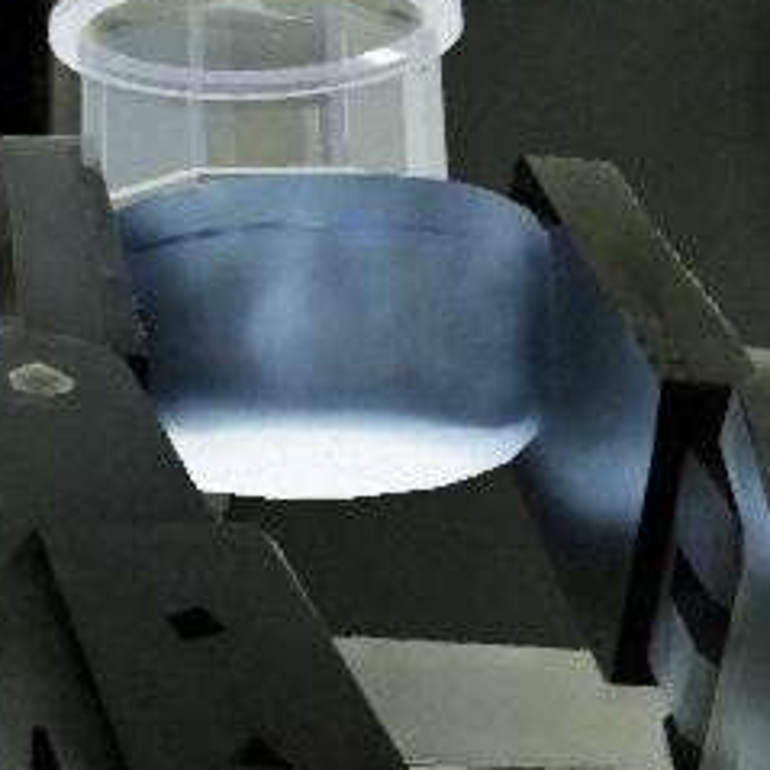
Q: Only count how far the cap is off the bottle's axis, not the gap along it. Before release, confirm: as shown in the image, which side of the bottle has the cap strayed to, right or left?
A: Right
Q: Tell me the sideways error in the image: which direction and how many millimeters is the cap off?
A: Right, 3.3 mm
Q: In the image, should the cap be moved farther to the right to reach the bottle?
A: No
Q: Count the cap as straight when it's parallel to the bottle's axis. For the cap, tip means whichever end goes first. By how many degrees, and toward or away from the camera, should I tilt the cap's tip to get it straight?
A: 3 degrees, toward the camera.
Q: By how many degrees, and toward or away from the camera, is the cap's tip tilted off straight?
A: 3 degrees, away from the camera.
